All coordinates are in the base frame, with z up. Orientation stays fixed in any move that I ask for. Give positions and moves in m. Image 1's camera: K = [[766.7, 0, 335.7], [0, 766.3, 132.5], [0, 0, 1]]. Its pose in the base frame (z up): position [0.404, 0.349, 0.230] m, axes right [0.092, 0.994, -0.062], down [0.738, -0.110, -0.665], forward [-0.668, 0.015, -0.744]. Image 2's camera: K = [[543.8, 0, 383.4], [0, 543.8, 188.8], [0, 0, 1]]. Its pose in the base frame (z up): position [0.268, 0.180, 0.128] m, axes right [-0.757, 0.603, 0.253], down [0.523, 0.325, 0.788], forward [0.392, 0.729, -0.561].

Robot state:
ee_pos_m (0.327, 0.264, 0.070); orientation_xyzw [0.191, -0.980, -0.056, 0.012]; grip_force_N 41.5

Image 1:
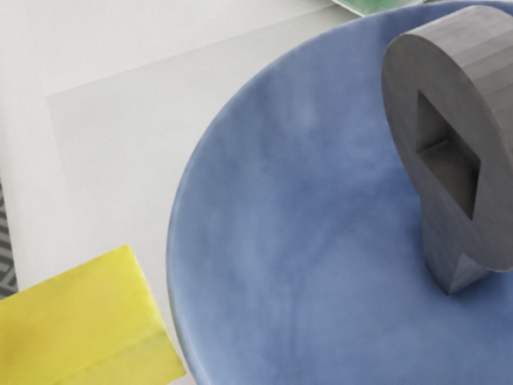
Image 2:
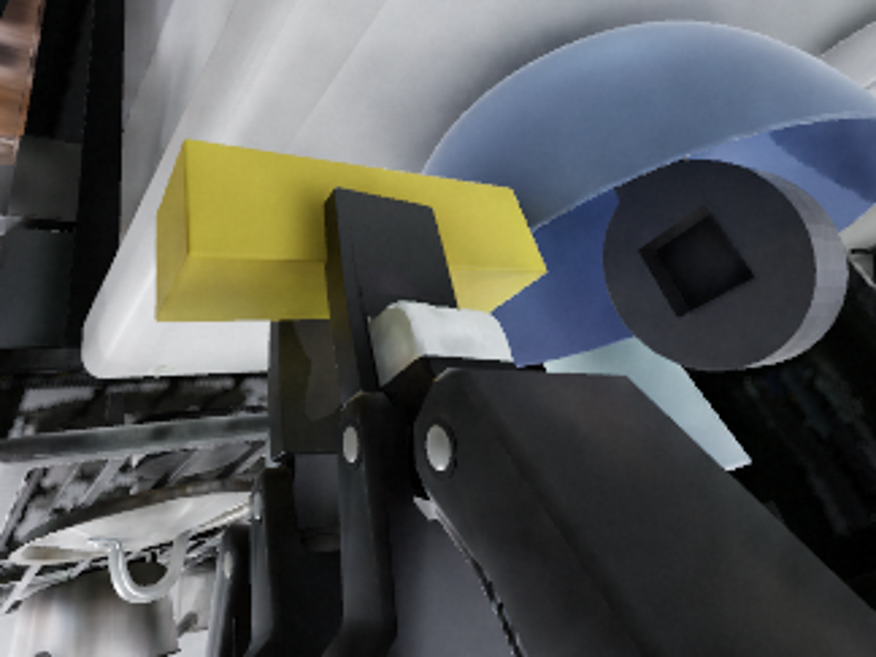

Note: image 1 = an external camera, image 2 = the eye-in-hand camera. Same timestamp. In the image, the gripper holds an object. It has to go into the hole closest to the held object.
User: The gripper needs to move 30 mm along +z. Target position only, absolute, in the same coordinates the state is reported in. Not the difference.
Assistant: (0.327, 0.264, 0.100)
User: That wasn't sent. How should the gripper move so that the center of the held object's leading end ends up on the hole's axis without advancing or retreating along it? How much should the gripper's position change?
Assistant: (-0.003, -0.001, 0.002)
